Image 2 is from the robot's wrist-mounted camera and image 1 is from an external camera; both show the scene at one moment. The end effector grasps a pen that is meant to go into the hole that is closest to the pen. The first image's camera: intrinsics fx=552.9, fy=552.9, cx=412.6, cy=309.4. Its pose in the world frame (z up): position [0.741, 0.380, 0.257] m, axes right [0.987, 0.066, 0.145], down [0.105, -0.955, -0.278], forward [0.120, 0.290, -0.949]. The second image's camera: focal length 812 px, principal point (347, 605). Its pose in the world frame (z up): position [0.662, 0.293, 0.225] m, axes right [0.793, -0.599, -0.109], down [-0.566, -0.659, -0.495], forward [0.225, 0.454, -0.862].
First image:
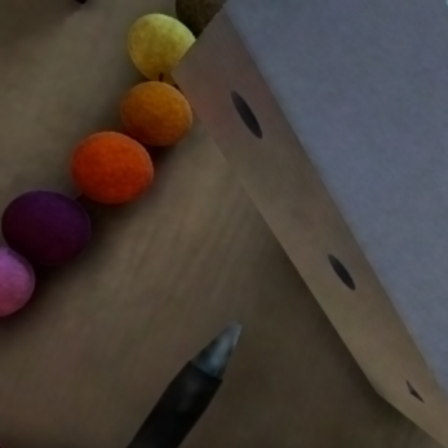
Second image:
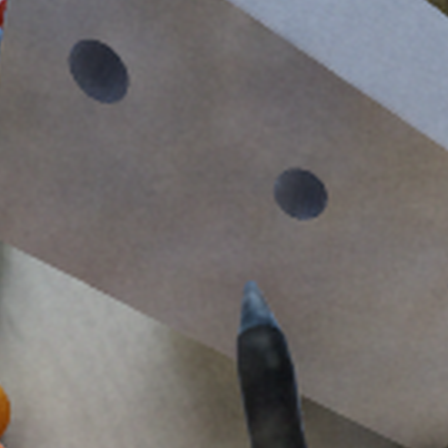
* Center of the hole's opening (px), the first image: (341, 272)
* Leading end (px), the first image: (238, 323)
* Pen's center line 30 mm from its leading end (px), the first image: (164, 433)
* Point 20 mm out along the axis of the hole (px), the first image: (275, 319)
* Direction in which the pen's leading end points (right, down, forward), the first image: [0.53, -0.84, 0.13]
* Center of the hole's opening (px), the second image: (300, 195)
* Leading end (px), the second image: (250, 284)
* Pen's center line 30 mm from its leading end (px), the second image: (275, 419)
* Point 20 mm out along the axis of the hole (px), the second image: (281, 260)
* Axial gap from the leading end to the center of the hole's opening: 27.6 mm
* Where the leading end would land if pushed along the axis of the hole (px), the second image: (279, 193)
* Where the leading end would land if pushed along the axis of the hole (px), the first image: (330, 258)
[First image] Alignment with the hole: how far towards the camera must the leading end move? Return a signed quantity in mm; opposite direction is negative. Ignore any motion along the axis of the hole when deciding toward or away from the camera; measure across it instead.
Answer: 0.8
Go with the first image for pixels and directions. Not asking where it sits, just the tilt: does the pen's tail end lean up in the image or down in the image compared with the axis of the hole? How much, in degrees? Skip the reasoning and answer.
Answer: Down, 21.2°
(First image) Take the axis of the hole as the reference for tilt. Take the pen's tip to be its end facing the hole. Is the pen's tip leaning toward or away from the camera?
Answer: It's leaning toward the camera.
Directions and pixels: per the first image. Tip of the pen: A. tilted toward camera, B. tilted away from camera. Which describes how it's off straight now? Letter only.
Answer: A
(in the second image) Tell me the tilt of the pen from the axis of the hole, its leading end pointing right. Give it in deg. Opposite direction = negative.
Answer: -21.8
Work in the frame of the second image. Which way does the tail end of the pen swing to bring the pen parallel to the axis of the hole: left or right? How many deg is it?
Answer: Left, 21.8°
